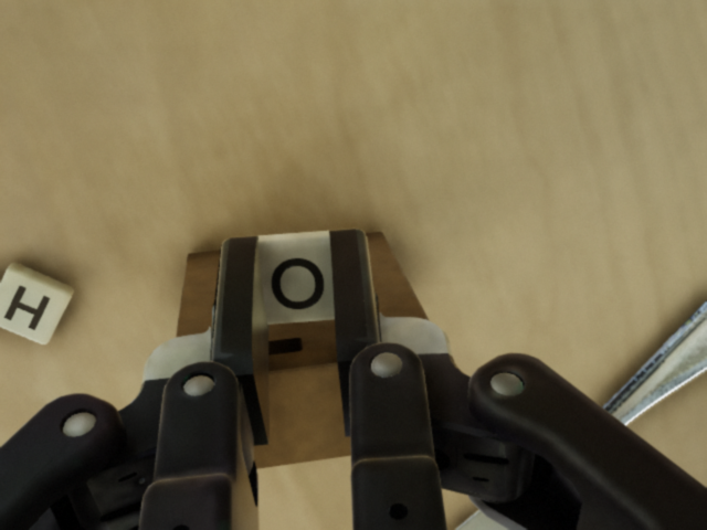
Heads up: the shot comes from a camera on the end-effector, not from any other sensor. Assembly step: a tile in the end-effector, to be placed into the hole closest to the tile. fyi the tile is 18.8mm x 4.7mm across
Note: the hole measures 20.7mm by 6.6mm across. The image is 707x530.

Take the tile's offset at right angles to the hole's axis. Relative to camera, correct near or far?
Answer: Far
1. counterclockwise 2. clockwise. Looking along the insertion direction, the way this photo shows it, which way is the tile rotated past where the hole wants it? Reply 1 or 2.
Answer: 2
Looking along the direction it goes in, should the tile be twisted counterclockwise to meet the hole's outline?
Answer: Yes.
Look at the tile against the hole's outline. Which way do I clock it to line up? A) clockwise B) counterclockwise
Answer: B
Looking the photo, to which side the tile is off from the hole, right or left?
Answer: Right
